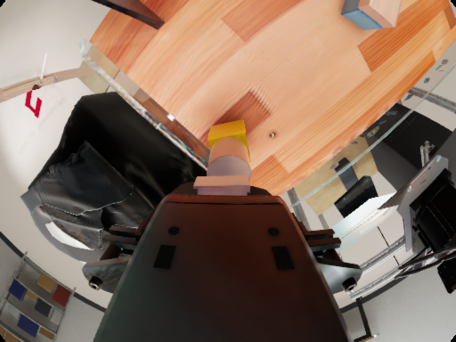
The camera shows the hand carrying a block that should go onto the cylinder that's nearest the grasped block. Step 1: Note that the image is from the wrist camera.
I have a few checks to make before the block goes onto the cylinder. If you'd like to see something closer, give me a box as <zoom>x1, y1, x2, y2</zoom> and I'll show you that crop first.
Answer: <zoom>180, 140, 300, 260</zoom>
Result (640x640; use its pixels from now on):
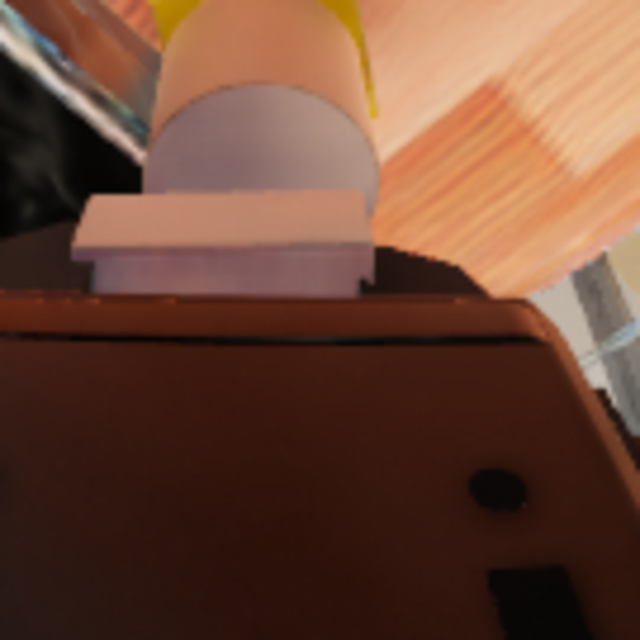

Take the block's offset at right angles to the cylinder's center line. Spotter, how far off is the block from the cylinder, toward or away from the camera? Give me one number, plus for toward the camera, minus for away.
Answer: -7.7 mm

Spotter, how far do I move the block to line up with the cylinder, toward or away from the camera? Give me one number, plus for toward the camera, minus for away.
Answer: +7.7 mm
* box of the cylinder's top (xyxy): [141, 82, 380, 283]

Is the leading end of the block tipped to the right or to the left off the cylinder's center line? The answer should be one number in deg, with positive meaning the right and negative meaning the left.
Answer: 0
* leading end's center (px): (228,309)
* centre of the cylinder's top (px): (261,189)

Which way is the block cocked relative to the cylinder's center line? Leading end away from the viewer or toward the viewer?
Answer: away

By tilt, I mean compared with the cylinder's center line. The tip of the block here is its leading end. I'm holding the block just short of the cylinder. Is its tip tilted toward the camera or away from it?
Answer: Away from the camera.
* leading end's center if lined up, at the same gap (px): (260,257)
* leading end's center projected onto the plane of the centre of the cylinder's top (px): (231,239)
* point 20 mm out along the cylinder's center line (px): (260,294)
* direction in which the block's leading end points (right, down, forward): [-0.01, -0.33, 0.94]
